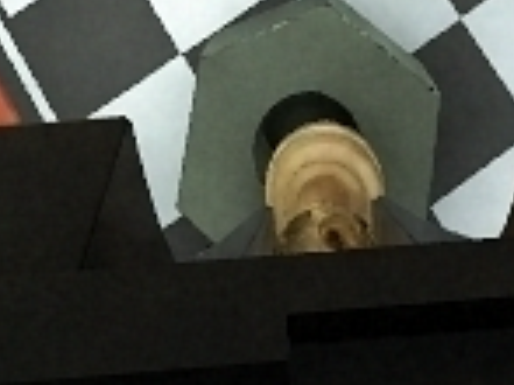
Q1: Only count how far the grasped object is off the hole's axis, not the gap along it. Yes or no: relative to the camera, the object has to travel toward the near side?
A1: Yes
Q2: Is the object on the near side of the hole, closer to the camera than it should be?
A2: No
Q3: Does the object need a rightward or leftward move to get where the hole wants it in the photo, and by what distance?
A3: Leftward, 4 mm
